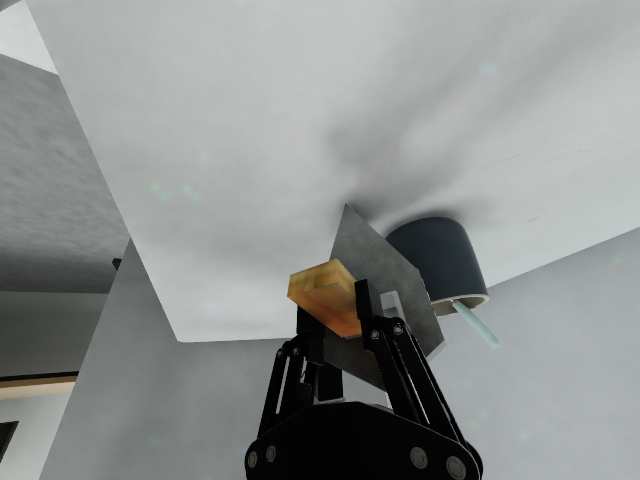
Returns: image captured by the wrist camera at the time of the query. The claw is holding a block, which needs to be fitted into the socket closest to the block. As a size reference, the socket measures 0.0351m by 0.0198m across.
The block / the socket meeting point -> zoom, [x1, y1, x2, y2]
[250, 260, 390, 400]
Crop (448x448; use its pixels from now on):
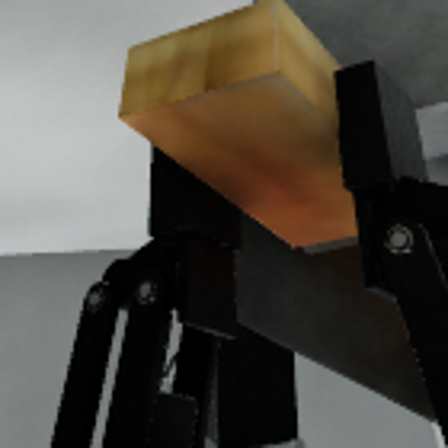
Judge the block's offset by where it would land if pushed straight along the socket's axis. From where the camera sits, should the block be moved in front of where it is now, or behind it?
in front
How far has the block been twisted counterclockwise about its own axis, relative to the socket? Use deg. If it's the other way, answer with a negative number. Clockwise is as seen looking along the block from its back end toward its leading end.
-2
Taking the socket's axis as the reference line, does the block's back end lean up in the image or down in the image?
up
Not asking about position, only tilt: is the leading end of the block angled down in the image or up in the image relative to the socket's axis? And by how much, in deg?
9° down
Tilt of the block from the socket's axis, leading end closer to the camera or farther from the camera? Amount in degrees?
12° closer
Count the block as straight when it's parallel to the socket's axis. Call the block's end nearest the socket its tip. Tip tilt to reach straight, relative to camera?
12° away from the camera.
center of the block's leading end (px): x=356, y=202
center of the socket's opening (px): x=386, y=176
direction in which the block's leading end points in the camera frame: [0.53, 0.60, 0.61]
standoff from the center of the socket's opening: 3.4 mm
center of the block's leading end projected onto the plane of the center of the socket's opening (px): x=361, y=204
